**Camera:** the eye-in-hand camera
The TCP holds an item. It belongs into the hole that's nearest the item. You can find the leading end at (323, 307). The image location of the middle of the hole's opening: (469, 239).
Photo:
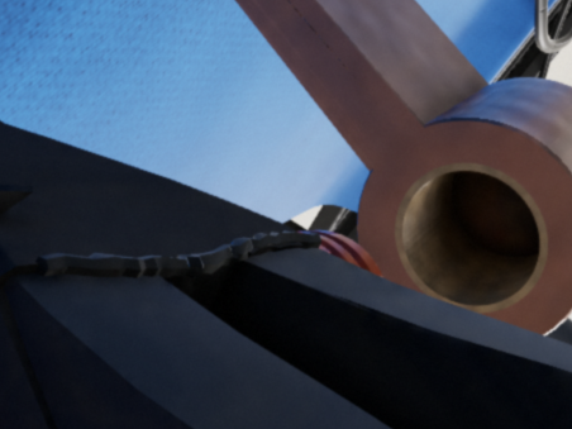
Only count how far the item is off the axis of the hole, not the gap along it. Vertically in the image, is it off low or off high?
High
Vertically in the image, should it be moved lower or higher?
Lower
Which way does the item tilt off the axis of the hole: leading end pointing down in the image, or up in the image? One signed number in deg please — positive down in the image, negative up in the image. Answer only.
14
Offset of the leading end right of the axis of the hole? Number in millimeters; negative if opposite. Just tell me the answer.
-6.4
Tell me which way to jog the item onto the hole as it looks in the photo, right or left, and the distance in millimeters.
Right, 6.4 millimeters
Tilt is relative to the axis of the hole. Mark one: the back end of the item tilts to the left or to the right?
left
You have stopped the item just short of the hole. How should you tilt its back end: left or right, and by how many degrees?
Right, 5°
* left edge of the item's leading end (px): (257, 293)
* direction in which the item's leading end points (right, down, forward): [0.52, -0.05, 0.85]
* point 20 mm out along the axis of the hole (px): (417, 289)
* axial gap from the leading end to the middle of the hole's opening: 32.9 mm
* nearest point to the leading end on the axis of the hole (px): (377, 329)
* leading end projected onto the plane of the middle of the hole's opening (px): (423, 222)
